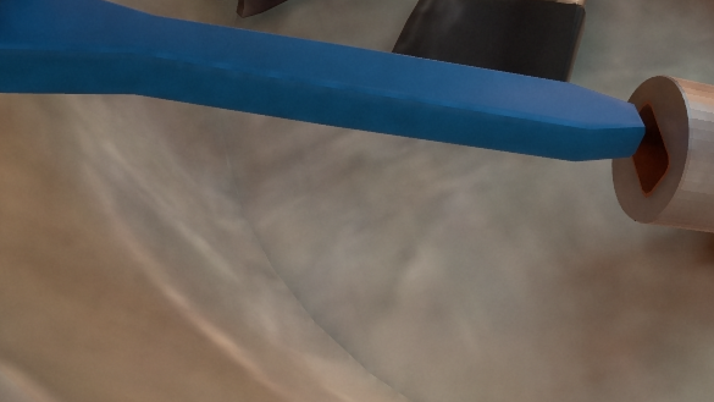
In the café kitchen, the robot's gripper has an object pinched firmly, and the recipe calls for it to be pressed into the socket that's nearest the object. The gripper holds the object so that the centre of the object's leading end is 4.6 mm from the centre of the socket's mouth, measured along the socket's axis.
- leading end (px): [633, 130]
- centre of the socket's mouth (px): [646, 147]
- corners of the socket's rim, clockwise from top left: [648, 98], [671, 164], [645, 198], [625, 133]
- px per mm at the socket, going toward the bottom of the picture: 4.9
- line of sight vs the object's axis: 62 degrees
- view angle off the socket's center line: 60 degrees
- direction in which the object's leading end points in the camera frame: [0.94, 0.15, 0.30]
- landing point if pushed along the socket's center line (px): [653, 134]

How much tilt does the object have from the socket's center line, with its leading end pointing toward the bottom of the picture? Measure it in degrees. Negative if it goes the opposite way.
-1

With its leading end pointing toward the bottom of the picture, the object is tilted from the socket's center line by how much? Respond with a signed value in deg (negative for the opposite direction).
-1

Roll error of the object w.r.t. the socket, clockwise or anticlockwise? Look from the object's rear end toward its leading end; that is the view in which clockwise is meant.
anticlockwise

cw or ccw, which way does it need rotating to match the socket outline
cw

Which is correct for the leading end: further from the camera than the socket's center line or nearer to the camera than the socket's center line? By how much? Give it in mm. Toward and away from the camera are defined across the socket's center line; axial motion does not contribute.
nearer, 1.9 mm

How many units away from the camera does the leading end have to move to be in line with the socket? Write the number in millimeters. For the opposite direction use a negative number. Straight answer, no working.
1.9

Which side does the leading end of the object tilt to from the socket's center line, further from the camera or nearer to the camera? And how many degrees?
nearer, 1 degree

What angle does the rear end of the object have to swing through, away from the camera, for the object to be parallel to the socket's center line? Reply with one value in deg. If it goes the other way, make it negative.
-1

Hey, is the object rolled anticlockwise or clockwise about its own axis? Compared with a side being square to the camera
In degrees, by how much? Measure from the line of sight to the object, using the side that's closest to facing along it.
clockwise, 34 degrees
